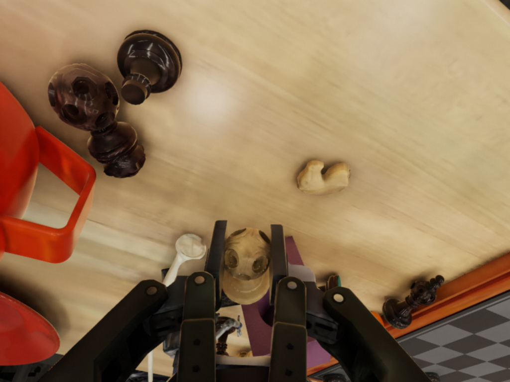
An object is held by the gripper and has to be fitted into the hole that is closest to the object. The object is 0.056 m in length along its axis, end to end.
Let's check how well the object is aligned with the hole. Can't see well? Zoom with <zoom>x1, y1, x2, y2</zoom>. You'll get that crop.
<zoom>150, 170, 340, 360</zoom>
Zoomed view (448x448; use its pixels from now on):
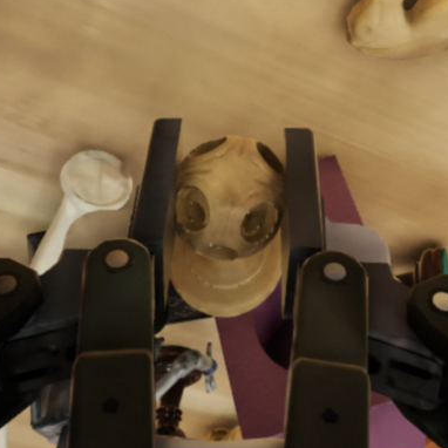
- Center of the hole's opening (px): [312, 316]
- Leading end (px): [226, 259]
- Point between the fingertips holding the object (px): [231, 154]
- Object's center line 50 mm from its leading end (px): [232, 186]
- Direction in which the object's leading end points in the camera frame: [-0.05, 0.52, 0.85]
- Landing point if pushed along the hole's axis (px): [242, 322]
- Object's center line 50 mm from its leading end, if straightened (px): [197, 141]

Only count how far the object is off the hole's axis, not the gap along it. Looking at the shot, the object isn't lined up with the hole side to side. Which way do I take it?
Right

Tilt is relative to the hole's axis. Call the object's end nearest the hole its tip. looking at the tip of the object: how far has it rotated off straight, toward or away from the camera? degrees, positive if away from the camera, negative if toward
+14°

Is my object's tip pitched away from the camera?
Yes.

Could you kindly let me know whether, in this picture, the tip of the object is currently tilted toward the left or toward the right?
The tip is tilted toward the left.
